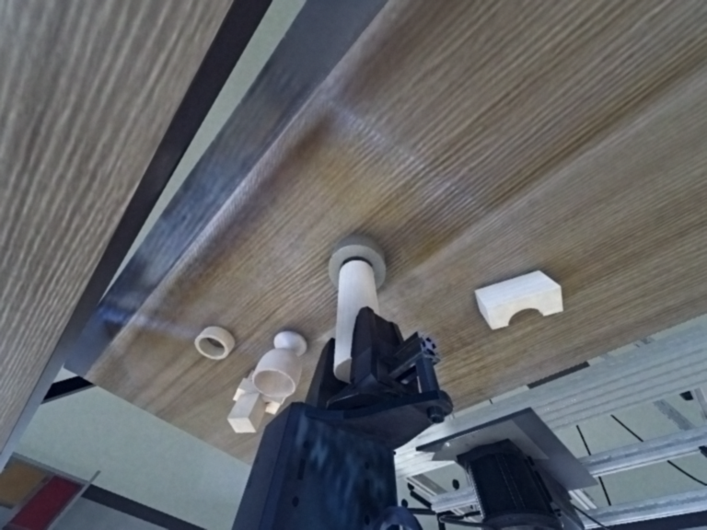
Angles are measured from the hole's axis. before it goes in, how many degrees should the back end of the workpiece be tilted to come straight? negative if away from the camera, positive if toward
+7°
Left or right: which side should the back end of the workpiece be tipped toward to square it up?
Left
